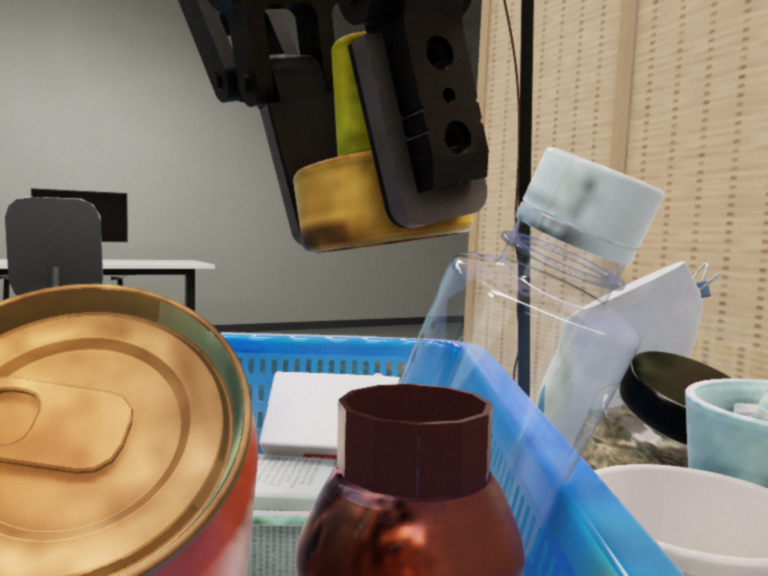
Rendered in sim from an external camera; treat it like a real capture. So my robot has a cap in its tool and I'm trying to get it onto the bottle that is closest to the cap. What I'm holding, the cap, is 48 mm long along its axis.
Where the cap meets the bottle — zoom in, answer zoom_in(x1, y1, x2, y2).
zoom_in(190, 160, 530, 500)
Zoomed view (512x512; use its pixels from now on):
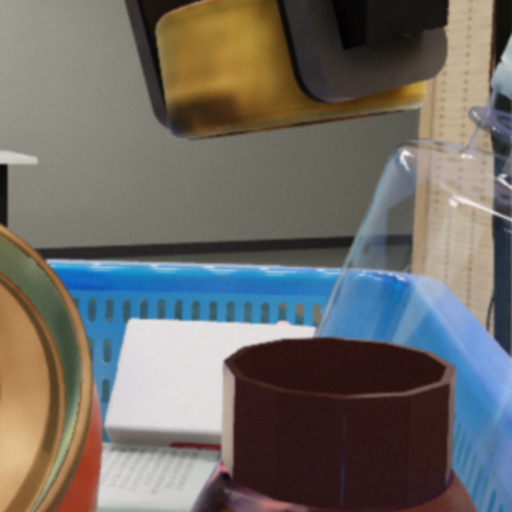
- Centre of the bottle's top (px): [339, 363]
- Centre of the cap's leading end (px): [299, 124]
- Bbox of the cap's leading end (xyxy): [172, 106, 427, 142]
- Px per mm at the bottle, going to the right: 6.6
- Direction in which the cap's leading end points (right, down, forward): [0.14, 0.99, 0.05]
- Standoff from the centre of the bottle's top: 36.0 mm
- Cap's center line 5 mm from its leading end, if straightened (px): [300, 93]
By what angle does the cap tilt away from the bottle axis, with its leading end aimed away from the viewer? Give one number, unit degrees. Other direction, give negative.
-1
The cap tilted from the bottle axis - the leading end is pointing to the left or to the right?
Right
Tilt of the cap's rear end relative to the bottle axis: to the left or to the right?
Left
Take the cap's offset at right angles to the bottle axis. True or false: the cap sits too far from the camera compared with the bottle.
True
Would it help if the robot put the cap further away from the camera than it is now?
No
